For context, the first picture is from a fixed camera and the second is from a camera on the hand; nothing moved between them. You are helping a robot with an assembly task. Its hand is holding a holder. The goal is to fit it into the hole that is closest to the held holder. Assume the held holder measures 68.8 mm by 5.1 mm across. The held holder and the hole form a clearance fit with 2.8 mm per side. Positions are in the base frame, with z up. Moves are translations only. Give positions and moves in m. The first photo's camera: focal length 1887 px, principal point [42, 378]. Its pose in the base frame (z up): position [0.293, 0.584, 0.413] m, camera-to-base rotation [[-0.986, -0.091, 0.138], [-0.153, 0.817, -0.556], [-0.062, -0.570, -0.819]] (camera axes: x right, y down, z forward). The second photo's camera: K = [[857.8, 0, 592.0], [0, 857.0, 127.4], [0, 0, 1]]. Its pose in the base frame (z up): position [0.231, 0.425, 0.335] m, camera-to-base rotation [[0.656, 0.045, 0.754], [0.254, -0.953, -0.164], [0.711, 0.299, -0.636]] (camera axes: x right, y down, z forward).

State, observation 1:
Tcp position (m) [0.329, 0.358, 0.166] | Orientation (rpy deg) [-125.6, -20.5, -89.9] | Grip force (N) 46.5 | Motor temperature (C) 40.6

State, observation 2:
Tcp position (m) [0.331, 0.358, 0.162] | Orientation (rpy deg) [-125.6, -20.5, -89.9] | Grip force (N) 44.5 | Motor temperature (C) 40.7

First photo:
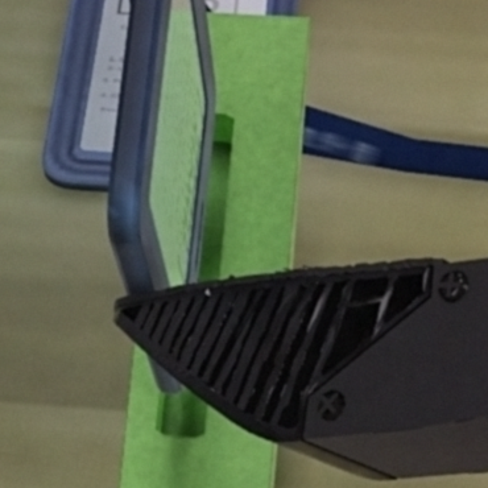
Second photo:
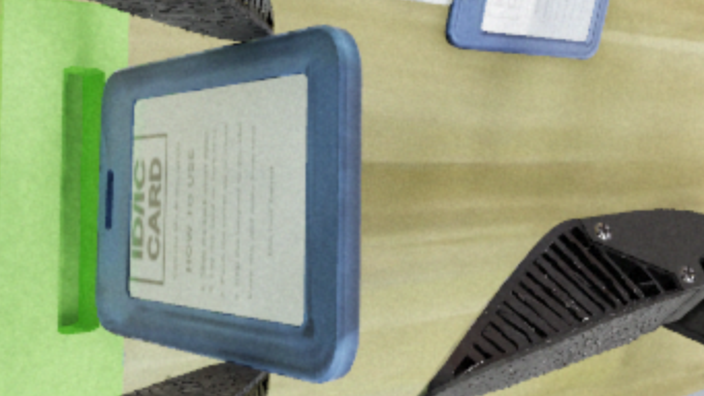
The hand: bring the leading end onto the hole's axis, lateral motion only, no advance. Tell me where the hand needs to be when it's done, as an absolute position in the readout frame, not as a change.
[0.330, 0.358, 0.162]
